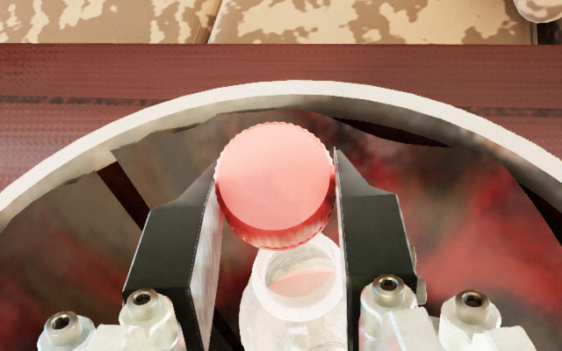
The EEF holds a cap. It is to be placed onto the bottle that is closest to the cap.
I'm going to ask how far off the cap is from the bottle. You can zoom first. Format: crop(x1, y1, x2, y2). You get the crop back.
crop(100, 21, 430, 351)
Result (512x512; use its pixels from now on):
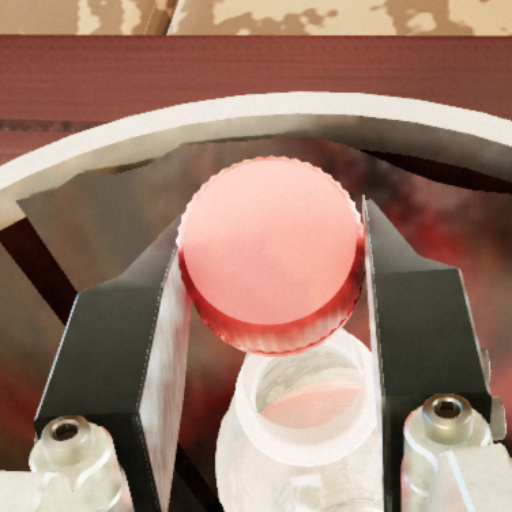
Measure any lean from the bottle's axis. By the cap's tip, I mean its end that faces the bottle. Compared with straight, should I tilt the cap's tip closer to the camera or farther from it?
Closer to the camera.
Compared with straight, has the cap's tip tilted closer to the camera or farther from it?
Farther from the camera.
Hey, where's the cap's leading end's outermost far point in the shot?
(253, 194)
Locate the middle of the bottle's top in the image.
(308, 390)
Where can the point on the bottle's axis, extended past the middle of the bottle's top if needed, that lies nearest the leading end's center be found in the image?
(278, 290)
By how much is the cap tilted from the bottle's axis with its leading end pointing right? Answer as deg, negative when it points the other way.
-1.0
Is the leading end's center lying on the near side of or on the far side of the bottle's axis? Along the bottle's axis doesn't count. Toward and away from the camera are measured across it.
Far side
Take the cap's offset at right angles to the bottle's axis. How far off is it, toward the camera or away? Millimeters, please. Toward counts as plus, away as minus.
-3.8 mm
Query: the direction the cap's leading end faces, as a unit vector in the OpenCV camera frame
[0.06, 0.32, 0.95]
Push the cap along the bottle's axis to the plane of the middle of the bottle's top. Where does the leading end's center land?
(306, 374)
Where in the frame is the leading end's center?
(276, 271)
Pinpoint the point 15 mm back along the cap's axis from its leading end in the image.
(270, 244)
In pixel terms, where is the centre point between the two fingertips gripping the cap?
(274, 217)
